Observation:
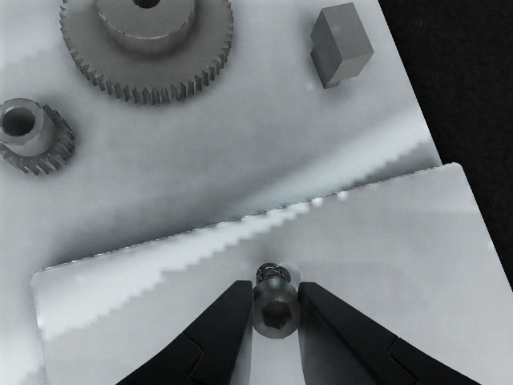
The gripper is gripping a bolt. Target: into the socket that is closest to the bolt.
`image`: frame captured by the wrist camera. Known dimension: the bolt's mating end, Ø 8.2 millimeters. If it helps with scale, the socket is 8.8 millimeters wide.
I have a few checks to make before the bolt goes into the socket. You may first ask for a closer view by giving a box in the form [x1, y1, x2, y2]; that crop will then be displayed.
[190, 210, 310, 330]
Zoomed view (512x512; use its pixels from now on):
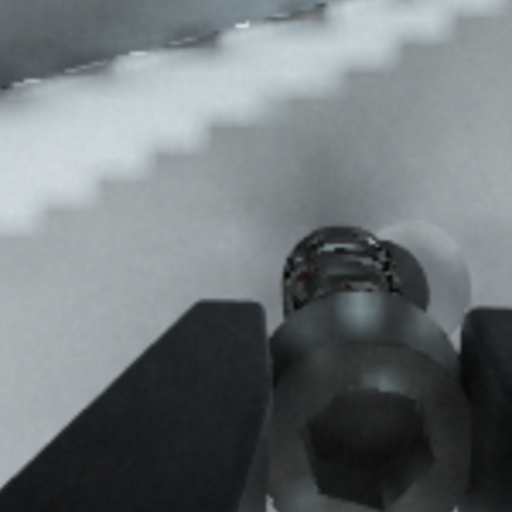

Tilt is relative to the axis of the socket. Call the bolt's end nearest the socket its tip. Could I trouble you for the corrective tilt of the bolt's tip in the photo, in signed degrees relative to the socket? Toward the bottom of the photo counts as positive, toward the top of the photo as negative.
+22°

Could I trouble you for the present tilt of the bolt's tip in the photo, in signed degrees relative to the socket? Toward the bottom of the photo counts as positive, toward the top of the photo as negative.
-22°

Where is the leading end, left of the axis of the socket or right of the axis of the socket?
Left

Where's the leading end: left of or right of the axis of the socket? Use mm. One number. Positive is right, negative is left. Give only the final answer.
-6.7

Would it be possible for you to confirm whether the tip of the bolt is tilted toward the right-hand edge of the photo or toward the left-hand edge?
It is tilted toward the right-hand edge.

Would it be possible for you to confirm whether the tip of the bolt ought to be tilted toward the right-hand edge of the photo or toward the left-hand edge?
It ought to be tilted toward the left-hand edge.

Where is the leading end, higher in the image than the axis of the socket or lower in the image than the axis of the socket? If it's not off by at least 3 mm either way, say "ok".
ok

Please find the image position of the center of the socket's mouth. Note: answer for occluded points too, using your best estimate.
(411, 284)

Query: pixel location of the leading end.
(338, 278)

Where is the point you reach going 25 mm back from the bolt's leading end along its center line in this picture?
(363, 423)

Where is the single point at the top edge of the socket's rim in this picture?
(410, 223)

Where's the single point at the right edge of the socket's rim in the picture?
(469, 284)

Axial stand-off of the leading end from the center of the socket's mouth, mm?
Hard to tell from nearly end-on: roughly 0 to 14 mm. A side view would settle it.

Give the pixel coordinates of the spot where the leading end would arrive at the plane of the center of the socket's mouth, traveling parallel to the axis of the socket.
(324, 284)
